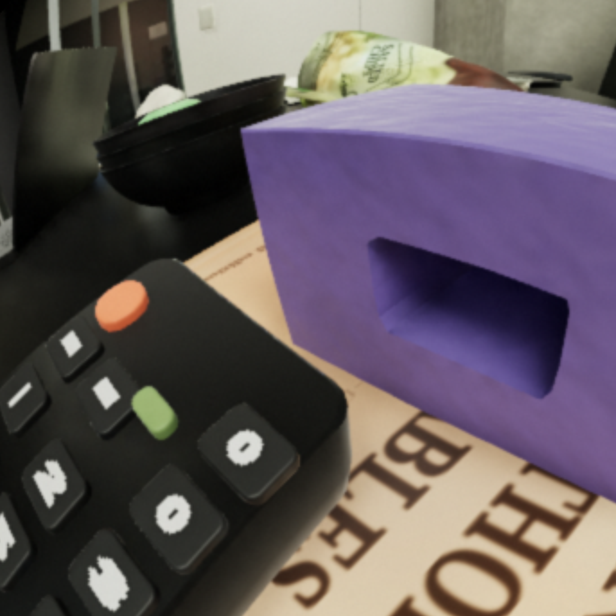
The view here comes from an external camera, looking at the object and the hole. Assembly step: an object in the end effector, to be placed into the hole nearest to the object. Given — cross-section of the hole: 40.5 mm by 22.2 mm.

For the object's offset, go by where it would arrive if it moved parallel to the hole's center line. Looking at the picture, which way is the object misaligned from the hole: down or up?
Up
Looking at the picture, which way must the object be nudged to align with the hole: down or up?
Down
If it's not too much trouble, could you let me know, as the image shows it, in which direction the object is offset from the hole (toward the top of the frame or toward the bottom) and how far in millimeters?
Toward the top of the frame, 13 mm
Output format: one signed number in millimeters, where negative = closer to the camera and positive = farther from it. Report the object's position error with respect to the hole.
-3
